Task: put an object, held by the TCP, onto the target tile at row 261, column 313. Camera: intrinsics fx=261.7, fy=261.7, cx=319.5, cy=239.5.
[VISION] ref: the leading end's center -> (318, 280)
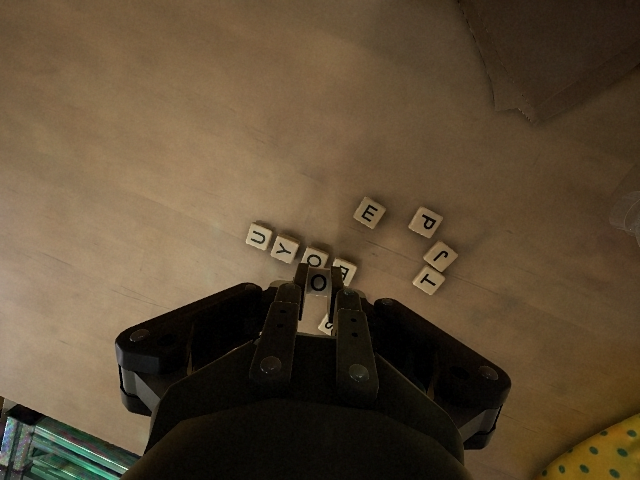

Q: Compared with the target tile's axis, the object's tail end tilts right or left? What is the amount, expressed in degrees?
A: Hard to tell from this view: somewhere between 3° left and 25° right. A closer look or another angle would help.

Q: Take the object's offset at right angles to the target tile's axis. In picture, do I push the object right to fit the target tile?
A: No

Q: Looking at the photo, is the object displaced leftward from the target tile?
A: No

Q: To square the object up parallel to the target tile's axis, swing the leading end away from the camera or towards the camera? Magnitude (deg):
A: Hard to tell from this view: probably between 33° towards and 4° towards. A closer look or another angle would help.

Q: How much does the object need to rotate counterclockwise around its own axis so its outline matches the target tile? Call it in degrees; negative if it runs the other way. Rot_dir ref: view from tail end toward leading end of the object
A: -16

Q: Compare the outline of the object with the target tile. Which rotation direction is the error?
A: Counterclockwise

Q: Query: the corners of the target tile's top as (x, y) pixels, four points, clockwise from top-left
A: (307, 246), (329, 255), (320, 275), (298, 266)

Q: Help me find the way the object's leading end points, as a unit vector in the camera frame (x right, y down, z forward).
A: [0.05, -0.11, 0.99]

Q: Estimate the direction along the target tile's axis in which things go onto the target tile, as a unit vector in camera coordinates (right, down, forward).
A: [0.11, -0.26, 0.96]

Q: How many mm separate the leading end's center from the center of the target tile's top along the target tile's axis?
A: 31.0 mm

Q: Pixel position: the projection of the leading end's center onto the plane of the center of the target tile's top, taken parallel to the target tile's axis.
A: (322, 265)
